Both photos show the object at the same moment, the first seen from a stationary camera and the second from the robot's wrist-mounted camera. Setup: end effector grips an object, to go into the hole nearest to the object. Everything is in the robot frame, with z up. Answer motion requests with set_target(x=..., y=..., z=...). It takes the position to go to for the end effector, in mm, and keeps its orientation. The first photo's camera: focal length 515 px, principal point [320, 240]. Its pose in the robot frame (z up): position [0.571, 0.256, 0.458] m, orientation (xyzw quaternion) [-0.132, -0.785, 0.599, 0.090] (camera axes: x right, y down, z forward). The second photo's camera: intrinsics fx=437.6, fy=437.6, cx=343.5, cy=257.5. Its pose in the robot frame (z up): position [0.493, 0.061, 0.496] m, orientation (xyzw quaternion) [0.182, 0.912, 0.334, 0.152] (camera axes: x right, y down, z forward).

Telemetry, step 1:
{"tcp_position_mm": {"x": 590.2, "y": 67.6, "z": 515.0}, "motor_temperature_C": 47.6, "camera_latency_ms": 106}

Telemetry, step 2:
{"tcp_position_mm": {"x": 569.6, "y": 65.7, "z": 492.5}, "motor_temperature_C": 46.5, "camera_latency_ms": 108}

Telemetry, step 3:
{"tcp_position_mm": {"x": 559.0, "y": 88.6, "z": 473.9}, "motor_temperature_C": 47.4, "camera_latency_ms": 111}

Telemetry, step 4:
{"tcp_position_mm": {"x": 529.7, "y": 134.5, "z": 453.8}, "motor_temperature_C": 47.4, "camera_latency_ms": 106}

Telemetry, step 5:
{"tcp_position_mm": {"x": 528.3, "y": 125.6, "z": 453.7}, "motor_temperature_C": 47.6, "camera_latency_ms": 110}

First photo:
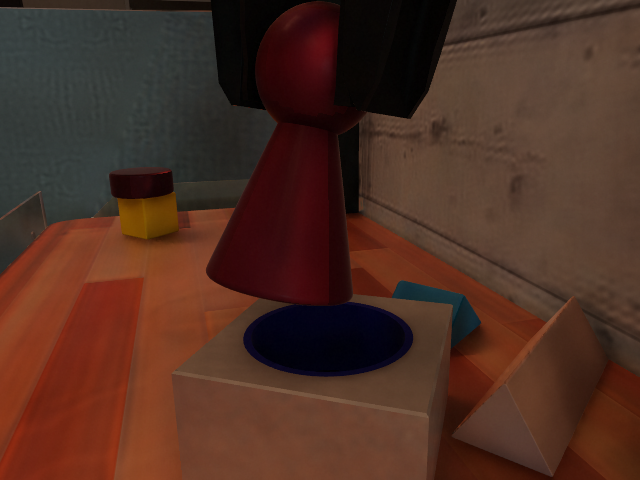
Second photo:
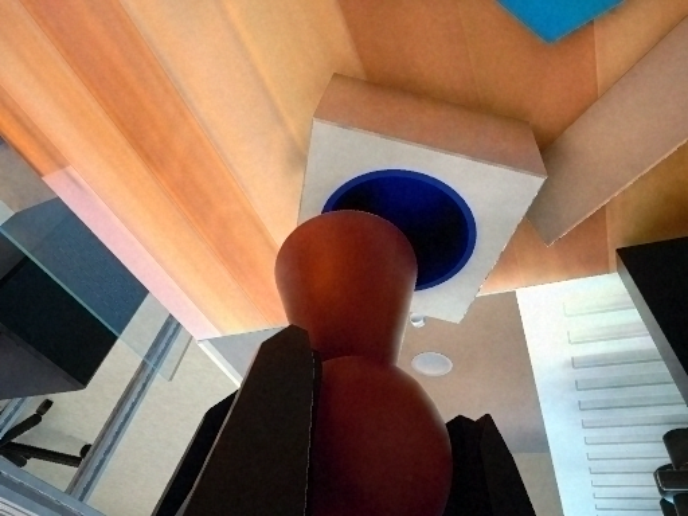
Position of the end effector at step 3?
{"x": 559.0, "y": 88.6, "z": 473.9}

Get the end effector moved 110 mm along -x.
set_target(x=418.3, y=125.6, z=453.7)

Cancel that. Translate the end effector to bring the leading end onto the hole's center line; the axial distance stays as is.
set_target(x=516.1, y=129.0, z=453.7)
